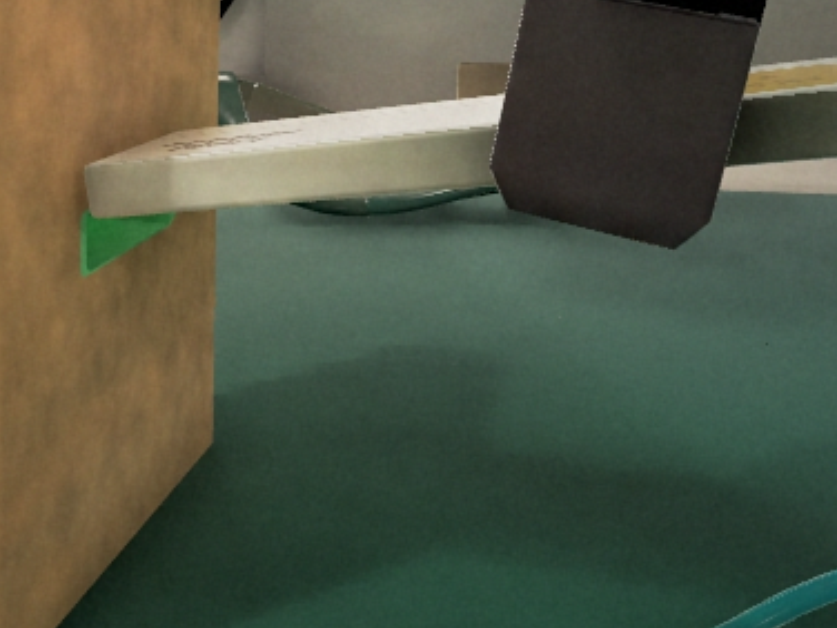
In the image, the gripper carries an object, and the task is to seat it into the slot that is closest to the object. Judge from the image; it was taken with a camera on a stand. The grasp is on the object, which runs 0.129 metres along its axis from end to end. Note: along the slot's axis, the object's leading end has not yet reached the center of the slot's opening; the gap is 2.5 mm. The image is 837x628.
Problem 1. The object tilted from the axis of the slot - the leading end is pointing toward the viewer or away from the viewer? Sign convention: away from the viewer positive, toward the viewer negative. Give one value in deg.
4

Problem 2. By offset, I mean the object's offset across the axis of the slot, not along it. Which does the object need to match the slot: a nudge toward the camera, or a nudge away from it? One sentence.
It needs a nudge away from the camera.

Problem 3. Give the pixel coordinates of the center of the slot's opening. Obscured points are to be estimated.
[139, 214]

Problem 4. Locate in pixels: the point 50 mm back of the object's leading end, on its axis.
[587, 124]

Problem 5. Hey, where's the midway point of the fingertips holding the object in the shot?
[606, 170]

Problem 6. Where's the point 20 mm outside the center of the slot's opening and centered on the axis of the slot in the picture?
[297, 229]

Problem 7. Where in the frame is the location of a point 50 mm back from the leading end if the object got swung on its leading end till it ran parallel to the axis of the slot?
[591, 206]

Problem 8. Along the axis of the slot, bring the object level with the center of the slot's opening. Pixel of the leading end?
[123, 167]
